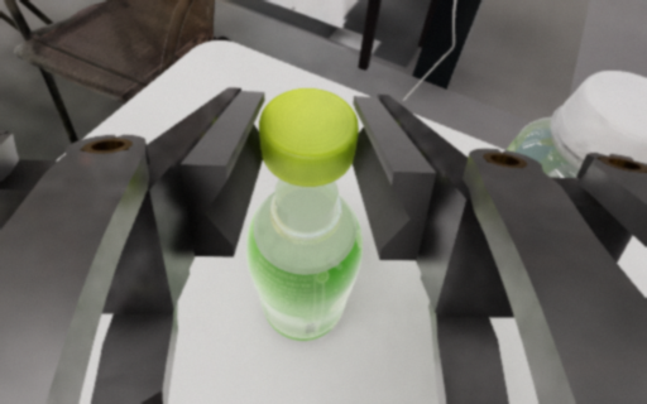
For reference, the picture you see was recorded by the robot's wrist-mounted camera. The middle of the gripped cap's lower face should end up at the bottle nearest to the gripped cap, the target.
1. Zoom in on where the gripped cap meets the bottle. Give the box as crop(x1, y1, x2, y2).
crop(240, 80, 430, 270)
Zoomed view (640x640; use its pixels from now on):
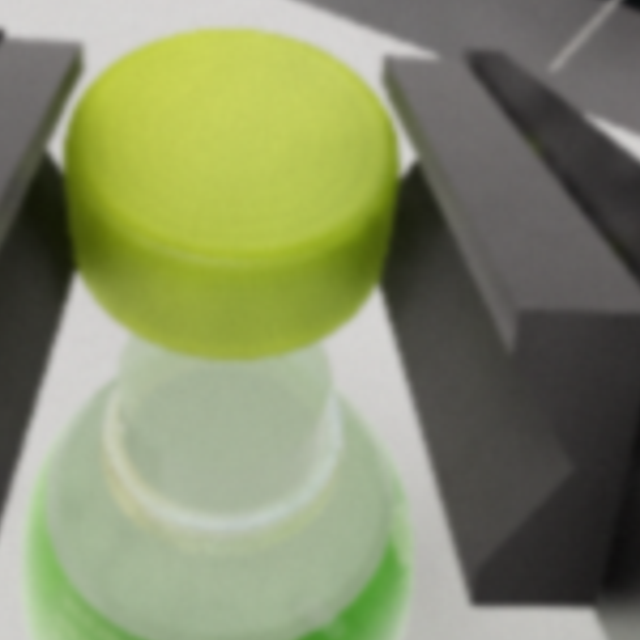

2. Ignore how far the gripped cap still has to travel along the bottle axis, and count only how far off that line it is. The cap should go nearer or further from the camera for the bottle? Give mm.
Further, 2.9 mm.

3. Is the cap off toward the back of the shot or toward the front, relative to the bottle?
Toward the front

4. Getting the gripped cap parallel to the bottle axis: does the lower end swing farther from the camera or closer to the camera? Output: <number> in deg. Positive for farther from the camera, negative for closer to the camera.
0
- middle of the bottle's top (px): (224, 375)
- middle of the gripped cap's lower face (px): (230, 231)
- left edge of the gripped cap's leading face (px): (71, 225)
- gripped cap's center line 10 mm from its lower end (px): (233, 158)
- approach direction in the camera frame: [-0.06, 0.52, 0.85]
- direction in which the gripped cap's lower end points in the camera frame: [-0.06, 0.52, 0.85]
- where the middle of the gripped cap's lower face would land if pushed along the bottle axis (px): (225, 395)
